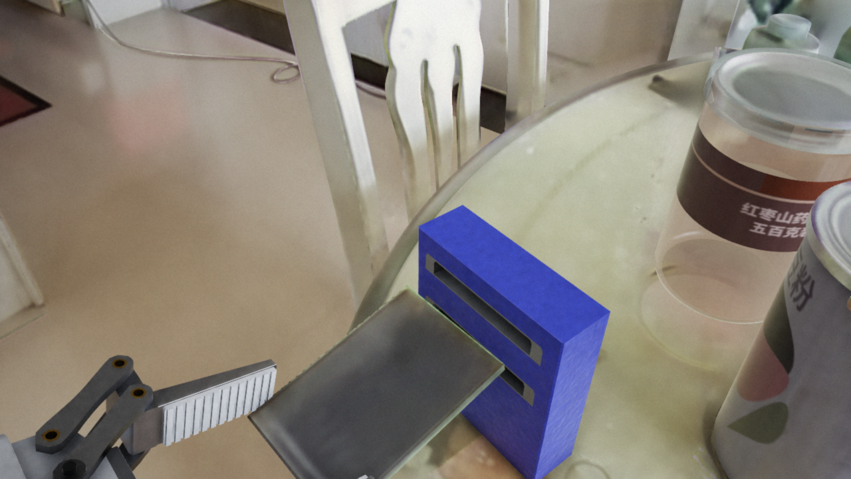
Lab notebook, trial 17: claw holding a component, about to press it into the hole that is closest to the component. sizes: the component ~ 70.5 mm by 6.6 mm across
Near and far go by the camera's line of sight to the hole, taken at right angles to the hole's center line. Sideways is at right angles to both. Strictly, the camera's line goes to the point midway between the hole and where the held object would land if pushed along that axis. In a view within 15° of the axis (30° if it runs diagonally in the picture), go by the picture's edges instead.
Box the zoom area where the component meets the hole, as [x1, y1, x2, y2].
[140, 69, 550, 479]
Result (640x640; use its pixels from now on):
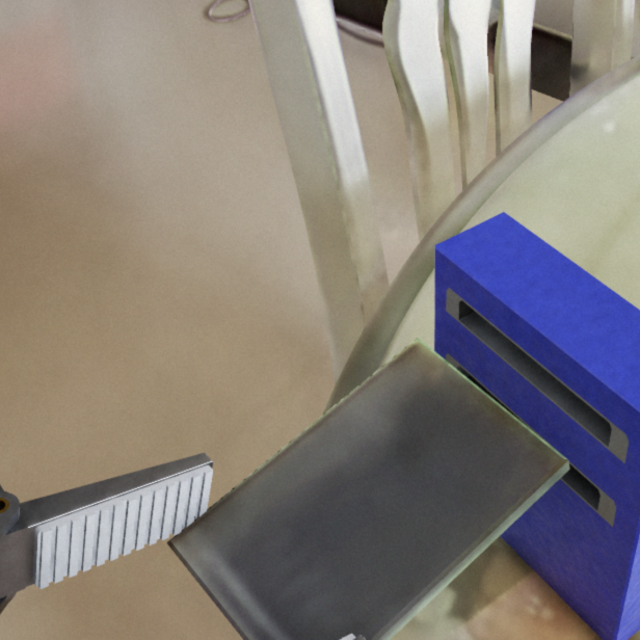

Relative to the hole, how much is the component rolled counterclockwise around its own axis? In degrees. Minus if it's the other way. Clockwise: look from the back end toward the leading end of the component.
-1

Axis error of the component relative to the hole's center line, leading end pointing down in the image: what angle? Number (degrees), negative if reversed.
-10

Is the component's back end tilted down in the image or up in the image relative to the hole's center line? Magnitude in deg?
Down, 10 deg

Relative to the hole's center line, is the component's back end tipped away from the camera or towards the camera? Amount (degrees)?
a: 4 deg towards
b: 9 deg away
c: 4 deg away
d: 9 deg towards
b

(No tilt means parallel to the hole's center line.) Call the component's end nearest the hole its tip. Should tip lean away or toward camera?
away

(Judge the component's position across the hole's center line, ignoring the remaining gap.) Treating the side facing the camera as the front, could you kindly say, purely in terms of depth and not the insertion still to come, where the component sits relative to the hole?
Behind it

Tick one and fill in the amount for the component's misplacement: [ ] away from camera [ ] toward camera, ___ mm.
Away from camera, 1.7 mm

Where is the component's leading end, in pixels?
(489, 398)

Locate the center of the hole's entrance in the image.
(529, 368)

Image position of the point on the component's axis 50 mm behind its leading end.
(372, 501)

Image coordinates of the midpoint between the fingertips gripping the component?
(291, 562)

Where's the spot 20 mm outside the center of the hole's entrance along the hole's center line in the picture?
(483, 396)

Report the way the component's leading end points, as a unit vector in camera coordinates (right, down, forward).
[0.73, -0.58, 0.36]

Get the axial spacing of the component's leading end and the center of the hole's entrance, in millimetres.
17.7 mm

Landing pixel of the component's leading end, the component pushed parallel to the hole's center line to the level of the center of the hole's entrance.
(530, 374)
